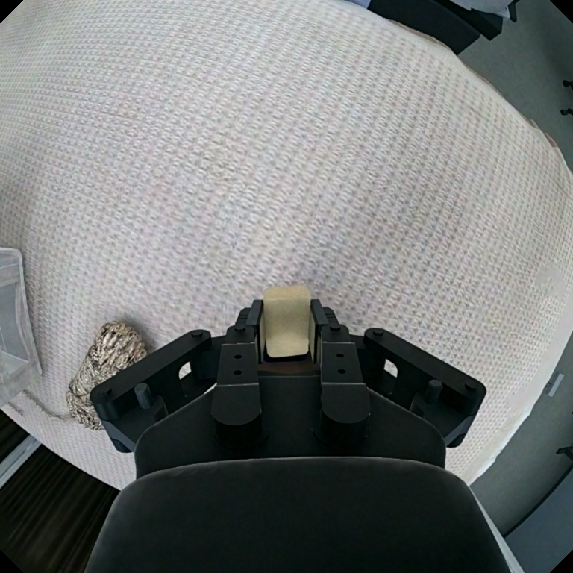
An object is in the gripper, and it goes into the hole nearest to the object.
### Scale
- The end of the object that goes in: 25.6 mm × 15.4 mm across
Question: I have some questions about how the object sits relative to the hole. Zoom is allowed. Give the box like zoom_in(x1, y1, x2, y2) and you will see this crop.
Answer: zoom_in(220, 270, 330, 380)
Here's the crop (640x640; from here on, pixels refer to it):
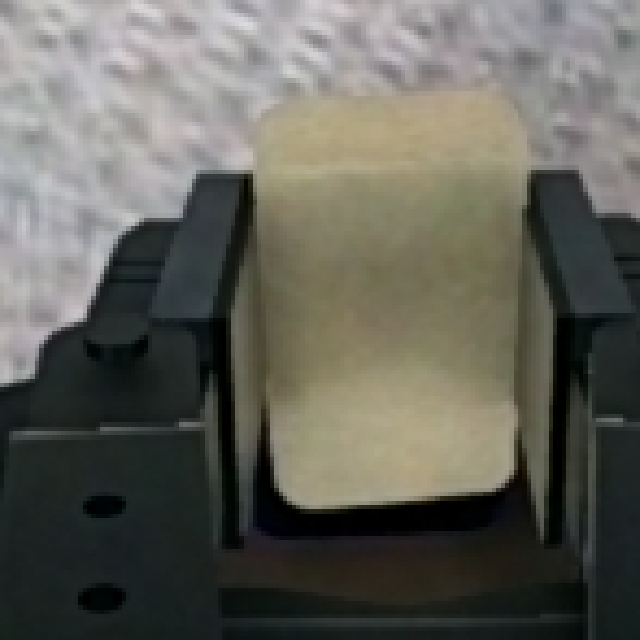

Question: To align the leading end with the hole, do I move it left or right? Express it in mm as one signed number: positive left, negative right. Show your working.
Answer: Leading end at (390, 460), hole at (375, 476)
Gap along the axis ≈ 2.4 mm
Pushed straight in, it lands at (391, 476)
Its miss has a component of 15.7 px right
Scale that way ≈ 9.19 px/mm
Offset = 15.7 / 9.19 = 1.7 mm
=> 1.7

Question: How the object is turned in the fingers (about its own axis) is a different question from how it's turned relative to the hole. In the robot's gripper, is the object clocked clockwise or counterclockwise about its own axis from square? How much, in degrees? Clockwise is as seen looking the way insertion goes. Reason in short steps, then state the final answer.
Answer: Across its leading end, its midline runs from (273, 470) to (506, 449)
Square in the fingers, that would run from (273, 460) to (508, 458)
So it's rolled about 7° counterclockwise
=> counterclockwise, 7°

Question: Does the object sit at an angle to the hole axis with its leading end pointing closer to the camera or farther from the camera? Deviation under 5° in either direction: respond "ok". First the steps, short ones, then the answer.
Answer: If it were straight, the object would be seen about 46° from end-on
It's seen about 48° from end-on
Its rear end leans 48 - 46 = 2° farther from the camera, so its leading end points closer to the camera
=> ok

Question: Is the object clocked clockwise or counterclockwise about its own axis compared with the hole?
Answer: counterclockwise

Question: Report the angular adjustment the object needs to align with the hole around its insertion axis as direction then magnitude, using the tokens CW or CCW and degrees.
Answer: CW 5

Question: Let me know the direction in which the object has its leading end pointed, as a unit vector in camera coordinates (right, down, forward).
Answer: [0.00, 0.87, 0.49]

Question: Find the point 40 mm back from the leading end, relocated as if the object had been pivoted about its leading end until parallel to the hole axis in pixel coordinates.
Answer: (387, 149)

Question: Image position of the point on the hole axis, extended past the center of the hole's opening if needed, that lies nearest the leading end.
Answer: (375, 461)

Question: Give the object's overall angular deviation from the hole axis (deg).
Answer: 2°
